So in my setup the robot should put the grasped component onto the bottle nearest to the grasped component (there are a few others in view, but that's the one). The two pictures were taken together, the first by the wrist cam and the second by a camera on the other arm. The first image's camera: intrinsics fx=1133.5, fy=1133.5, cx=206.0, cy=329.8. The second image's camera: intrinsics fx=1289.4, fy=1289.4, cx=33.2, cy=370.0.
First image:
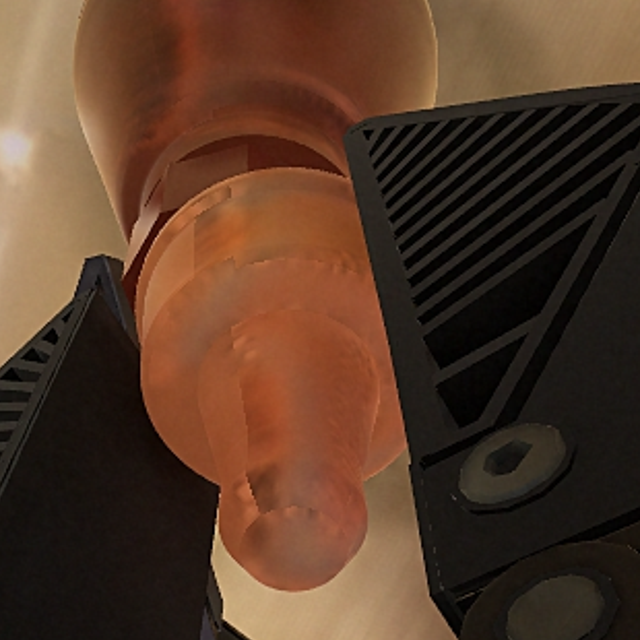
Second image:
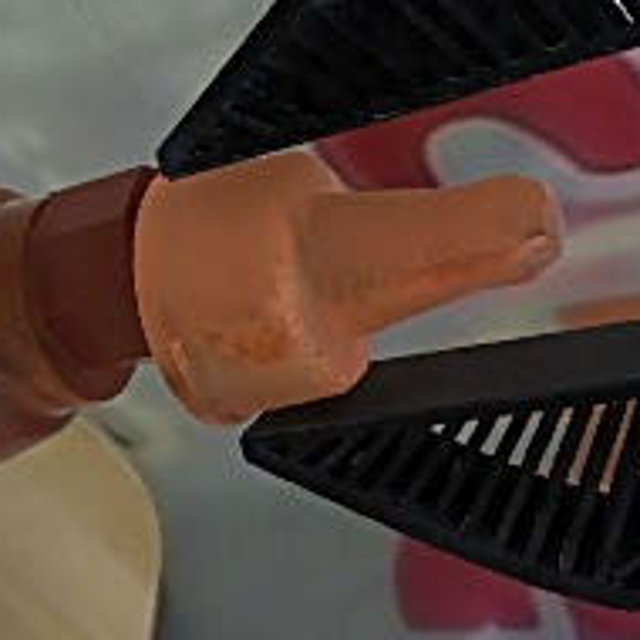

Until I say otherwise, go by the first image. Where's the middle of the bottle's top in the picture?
(233, 293)
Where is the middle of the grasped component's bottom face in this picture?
(285, 305)
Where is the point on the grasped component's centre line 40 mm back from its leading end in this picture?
(298, 537)
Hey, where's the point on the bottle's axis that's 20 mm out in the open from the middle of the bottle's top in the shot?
(229, 391)
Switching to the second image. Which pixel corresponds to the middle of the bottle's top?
(176, 259)
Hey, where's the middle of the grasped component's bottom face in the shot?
(198, 298)
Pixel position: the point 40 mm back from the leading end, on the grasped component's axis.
(534, 227)
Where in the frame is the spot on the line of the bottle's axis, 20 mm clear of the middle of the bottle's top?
(325, 222)
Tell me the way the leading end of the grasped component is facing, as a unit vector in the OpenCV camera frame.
[-0.82, 0.16, 0.55]
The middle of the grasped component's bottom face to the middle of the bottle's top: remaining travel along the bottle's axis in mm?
2.8 mm
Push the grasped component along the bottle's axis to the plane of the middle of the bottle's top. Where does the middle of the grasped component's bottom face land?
(178, 302)
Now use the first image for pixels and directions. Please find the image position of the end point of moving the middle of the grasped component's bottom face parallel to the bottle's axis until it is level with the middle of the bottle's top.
(284, 293)
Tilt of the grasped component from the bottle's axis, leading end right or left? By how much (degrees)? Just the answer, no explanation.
0°
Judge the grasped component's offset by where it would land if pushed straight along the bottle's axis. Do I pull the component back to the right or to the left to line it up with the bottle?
left
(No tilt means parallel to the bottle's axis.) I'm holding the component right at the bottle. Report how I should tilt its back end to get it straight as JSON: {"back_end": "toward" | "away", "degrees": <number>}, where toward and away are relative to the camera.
{"back_end": "away", "degrees": 2}
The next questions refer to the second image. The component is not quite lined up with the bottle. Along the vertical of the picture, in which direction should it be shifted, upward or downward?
Upward
